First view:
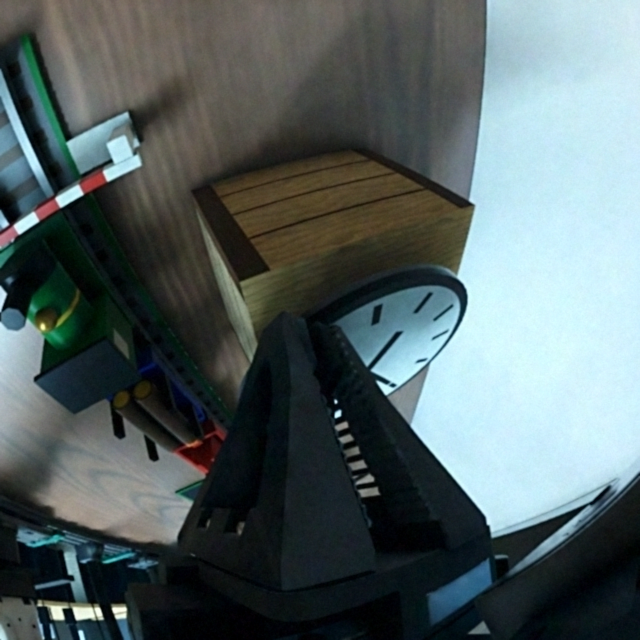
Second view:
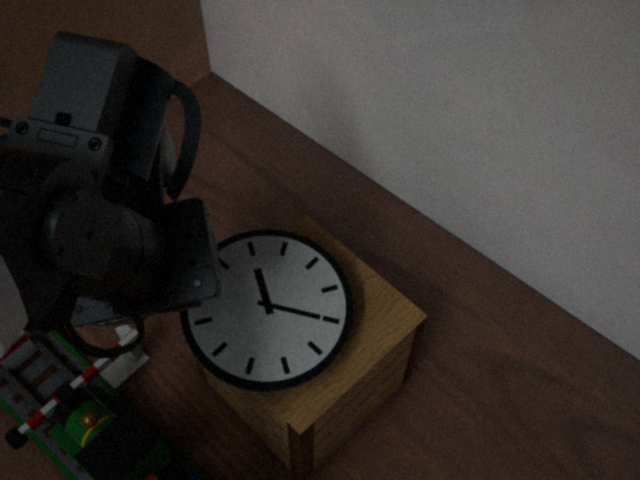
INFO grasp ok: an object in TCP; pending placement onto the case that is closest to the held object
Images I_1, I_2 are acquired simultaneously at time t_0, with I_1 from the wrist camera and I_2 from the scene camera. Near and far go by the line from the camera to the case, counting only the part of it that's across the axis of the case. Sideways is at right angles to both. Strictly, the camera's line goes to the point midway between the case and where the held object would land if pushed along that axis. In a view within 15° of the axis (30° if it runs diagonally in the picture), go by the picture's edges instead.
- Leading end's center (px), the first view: x=359, y=361
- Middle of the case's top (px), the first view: x=373, y=331
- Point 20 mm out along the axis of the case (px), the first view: x=392, y=352
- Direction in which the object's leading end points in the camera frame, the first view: [-0.44, -0.73, 0.53]
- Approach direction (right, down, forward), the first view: [-0.48, -0.63, 0.62]
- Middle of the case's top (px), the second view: x=303, y=313
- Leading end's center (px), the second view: x=267, y=308
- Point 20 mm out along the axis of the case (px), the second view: x=303, y=300
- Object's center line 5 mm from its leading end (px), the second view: x=267, y=305
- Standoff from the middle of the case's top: 23 mm
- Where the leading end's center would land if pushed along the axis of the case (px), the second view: x=269, y=322
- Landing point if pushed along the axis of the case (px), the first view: x=337, y=333
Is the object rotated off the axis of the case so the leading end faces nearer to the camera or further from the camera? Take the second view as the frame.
Further
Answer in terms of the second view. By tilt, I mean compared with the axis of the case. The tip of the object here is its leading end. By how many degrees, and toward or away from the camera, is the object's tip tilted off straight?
7 degrees, away from the camera.
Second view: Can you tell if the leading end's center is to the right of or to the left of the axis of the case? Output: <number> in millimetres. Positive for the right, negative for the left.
-29
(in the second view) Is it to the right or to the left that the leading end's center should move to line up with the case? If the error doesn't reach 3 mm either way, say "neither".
Right
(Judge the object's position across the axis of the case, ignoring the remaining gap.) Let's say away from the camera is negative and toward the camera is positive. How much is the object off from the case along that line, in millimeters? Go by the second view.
+6 mm
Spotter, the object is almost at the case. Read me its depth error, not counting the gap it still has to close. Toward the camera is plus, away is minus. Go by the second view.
+6 mm
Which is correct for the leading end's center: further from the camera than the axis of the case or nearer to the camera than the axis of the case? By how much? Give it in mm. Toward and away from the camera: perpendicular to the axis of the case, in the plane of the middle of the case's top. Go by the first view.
Nearer, 24 mm
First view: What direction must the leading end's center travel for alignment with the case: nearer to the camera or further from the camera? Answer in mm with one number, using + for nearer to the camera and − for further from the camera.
-24
